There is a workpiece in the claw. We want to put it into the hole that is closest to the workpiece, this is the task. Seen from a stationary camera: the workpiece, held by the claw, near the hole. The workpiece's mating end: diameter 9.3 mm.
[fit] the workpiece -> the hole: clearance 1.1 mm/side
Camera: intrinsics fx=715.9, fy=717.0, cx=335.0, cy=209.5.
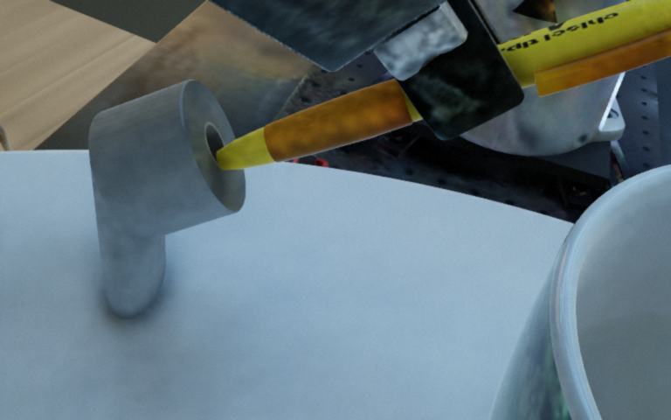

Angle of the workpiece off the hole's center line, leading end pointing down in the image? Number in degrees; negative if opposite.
-0.5
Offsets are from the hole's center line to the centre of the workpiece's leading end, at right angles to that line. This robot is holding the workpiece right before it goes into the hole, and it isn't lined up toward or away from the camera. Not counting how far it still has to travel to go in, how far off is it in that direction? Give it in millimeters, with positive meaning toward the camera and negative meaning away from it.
+6.0 mm
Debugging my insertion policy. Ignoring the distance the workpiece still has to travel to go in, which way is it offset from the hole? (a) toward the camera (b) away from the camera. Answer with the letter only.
a
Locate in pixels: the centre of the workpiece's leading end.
[219, 161]
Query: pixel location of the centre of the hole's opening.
[216, 145]
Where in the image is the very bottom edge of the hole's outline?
[223, 166]
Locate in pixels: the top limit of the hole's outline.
[208, 124]
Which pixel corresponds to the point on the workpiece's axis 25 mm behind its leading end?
[309, 131]
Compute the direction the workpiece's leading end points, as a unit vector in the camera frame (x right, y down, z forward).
[-0.94, 0.28, 0.21]
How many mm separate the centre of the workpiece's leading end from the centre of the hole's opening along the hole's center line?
1.4 mm
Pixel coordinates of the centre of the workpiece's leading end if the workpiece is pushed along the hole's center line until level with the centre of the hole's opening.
[214, 162]
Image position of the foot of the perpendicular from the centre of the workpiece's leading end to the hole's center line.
[221, 144]
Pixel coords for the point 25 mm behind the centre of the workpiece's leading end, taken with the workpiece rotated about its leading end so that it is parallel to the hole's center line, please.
[309, 130]
